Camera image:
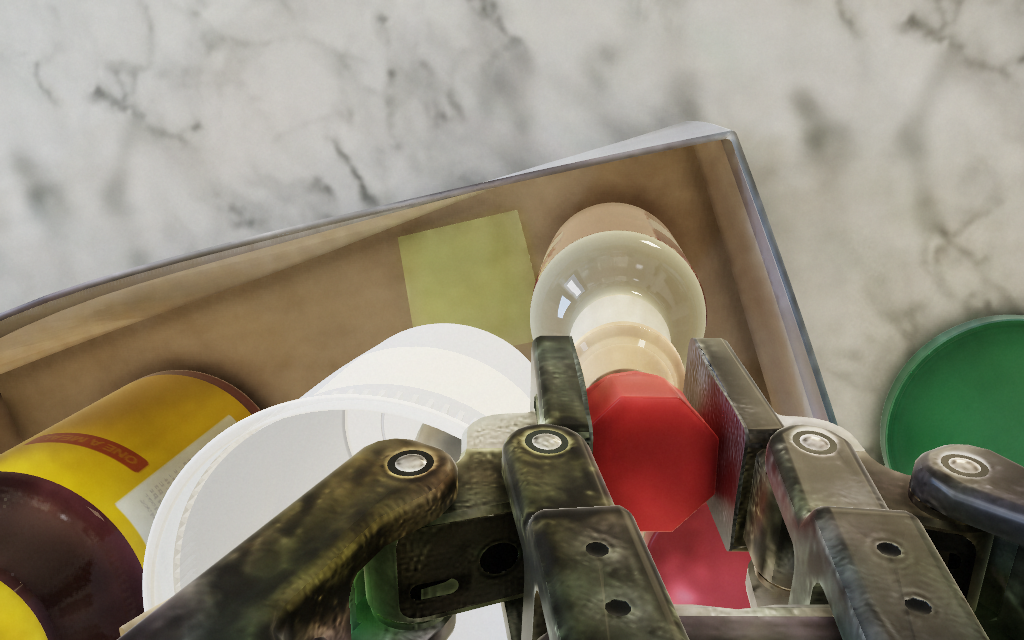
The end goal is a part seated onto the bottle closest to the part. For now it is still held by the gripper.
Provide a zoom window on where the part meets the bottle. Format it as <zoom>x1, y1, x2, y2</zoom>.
<zoom>490, 320, 720, 550</zoom>
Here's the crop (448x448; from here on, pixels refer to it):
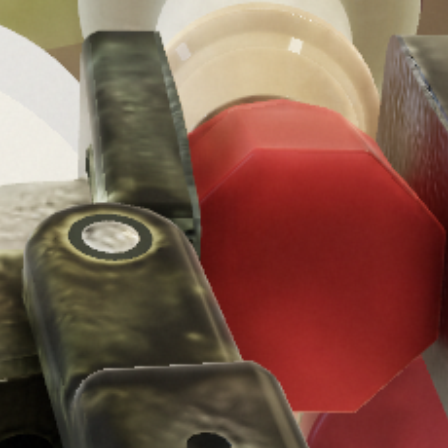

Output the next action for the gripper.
Swing the part's back end 7.8 deg to the left, pivoting on its leading end. Then slide it straight on.

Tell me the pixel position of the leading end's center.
(275, 226)

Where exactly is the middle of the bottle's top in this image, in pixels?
(264, 181)

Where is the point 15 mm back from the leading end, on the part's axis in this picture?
(306, 285)

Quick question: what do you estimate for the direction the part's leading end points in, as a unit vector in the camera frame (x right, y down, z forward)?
[-0.04, -0.20, 0.98]

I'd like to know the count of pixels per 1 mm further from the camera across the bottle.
9.8

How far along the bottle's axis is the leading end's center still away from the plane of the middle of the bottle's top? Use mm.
12.6 mm

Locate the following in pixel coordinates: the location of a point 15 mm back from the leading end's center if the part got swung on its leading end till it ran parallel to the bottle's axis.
(281, 287)

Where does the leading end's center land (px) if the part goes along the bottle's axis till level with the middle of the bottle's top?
(270, 183)
